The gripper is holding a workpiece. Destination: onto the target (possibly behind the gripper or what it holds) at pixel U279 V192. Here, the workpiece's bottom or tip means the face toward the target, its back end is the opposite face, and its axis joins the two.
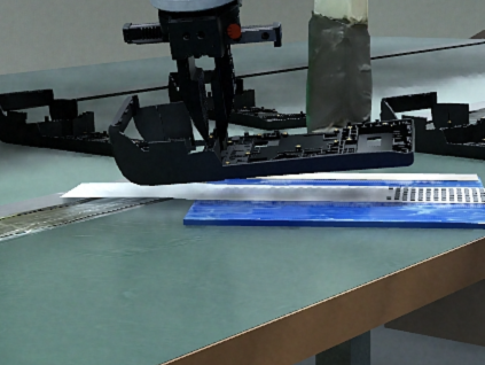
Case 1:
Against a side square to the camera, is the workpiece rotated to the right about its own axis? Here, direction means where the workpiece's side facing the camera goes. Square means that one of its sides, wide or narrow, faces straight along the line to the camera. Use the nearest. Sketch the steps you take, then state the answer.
Across its bottom, its midline runs from (148, 168) to (413, 148)
Square to the camera, that would run from (146, 174) to (412, 142)
So it's rolled about 8° to the left
Answer: no

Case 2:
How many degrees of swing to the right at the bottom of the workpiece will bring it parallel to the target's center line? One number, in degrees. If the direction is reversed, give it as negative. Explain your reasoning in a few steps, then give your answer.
Bottom at (278, 158)
30 mm back along its center line: (274, 119)
If it were straight, that would be at (278, 117)
The difference has a component of 4.4 px to the left
At about 1.38 px/mm, that's 4.4 / 1.38 = 3.2 mm
Its back end leans asin(3.2 / 30) = 6° that way, so its bottom points to the right
Answer: -6

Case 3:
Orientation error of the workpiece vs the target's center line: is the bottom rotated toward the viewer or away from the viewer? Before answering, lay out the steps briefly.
If it were straight, the workpiece would be seen about 82° from end-on
It's seen about 70° from end-on
Its back end leans 82 - 70 = 12° toward the viewer, so its bottom points away from the viewer
Answer: away

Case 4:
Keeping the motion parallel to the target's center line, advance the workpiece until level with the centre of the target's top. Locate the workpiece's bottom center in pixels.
(279, 192)
